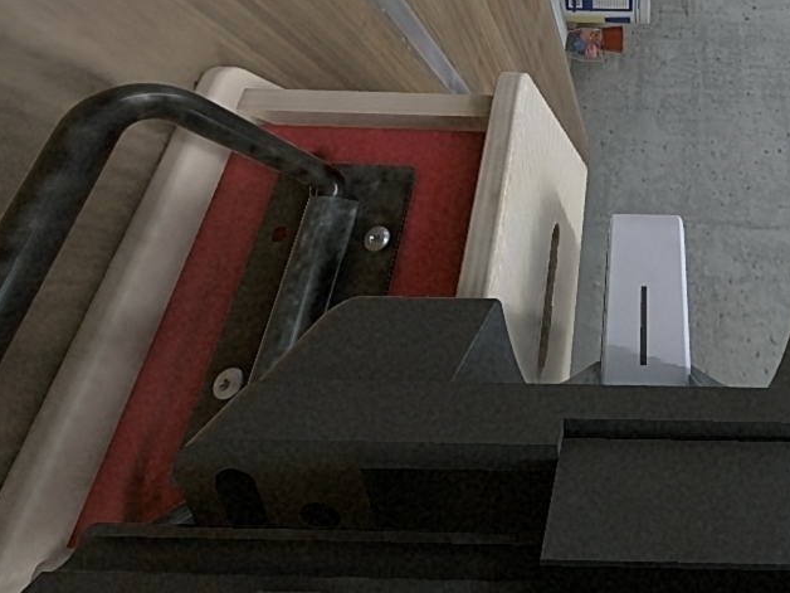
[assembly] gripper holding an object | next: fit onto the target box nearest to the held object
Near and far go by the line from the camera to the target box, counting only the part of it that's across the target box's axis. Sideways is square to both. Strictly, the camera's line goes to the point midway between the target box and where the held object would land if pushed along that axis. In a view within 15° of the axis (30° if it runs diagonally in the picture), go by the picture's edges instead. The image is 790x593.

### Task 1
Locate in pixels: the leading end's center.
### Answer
(610, 338)
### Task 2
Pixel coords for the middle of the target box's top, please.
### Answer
(550, 293)
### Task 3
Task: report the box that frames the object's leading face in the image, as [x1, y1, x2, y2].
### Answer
[590, 206, 619, 488]
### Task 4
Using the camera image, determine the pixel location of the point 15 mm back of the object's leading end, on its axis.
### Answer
(646, 338)
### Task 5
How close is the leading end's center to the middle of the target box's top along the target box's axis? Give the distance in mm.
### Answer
28.5 mm
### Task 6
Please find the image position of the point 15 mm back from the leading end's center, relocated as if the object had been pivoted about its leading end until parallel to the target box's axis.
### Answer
(646, 340)
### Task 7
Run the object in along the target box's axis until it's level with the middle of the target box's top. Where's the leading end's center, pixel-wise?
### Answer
(542, 335)
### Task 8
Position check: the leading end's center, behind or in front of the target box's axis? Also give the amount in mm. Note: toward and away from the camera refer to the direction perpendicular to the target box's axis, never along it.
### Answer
Hard to tell from this view: probably between 8.0 mm in front and 4.0 mm behind. A closer look or another angle would help.
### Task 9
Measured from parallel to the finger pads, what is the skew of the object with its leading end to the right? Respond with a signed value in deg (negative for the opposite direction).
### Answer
-90
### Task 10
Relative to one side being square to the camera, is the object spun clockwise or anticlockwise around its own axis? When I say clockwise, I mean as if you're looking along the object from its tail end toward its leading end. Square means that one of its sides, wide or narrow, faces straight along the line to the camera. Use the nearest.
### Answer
Clockwise
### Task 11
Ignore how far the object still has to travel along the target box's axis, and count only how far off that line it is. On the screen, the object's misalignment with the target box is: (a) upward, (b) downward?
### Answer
(b) downward
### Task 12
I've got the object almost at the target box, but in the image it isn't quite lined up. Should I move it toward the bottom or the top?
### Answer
top
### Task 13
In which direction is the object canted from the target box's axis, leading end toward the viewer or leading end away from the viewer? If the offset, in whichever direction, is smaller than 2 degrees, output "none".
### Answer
none
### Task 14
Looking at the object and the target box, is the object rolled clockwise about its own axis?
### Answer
Yes
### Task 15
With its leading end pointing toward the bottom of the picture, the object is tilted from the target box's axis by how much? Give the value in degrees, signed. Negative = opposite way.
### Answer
1
